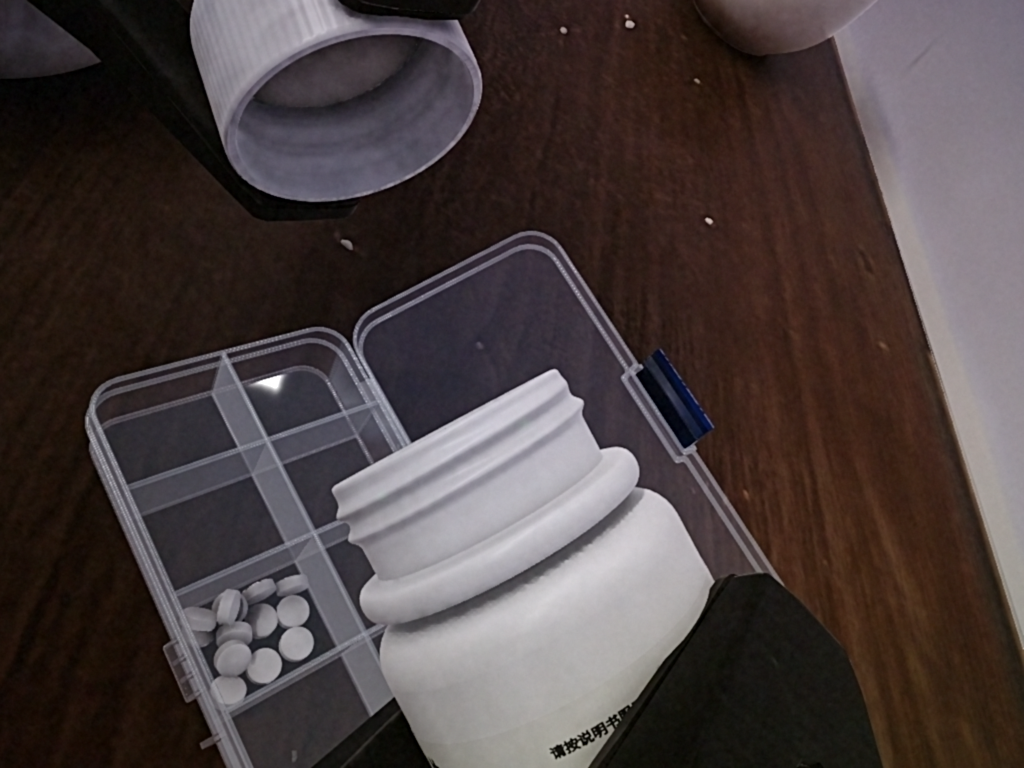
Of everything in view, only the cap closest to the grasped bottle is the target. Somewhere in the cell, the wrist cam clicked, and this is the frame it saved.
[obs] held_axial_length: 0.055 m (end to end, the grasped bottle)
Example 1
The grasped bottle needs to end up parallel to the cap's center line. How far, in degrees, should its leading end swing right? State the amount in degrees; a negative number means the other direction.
7
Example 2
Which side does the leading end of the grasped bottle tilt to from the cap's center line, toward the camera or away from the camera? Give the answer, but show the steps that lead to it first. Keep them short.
If it were straight, the grasped bottle would be seen about 78° from end-on
It's seen about 91° from end-on
Its back end leans 91 - 78 = 13° away from the camera, so its leading end points toward the camera
Answer: Toward
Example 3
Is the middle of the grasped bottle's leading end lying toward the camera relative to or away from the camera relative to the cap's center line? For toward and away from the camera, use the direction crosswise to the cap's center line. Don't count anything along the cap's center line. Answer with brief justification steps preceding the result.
Leading end at (446, 426), cap at (360, 126)
Gap along the axis ≈ 36.0 mm
Pushed straight in, it lands at (333, 126)
Its miss has a component of 9.0 px toward the camera
Scale that way ≈ 5.5 px/mm
Offset = 9.0 / 5.5 = 1.6 mm
Answer: Toward
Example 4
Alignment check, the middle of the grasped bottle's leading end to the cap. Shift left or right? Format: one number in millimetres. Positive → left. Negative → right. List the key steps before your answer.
Leading end at (446, 426), cap at (360, 126)
Gap along the axis ≈ 36.0 mm
Pushed straight in, it lands at (333, 126)
Its miss has a component of 24.8 px left
Scale that way ≈ 9.03 px/mm
Offset = 24.8 / 9.03 = 2.7 mm
Answer: -2.7
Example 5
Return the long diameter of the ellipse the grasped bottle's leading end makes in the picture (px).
257
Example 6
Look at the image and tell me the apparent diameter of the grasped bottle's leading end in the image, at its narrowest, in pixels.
4
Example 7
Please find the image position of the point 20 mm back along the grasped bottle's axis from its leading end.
(541, 603)
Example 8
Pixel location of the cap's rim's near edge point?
(331, 44)
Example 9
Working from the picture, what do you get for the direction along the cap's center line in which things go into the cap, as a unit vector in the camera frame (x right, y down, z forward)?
[-0.37, -0.90, 0.22]
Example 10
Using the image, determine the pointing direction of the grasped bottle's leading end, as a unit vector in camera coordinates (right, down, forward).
[-0.47, -0.88, 0.00]
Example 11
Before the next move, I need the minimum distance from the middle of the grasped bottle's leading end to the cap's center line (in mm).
3.2
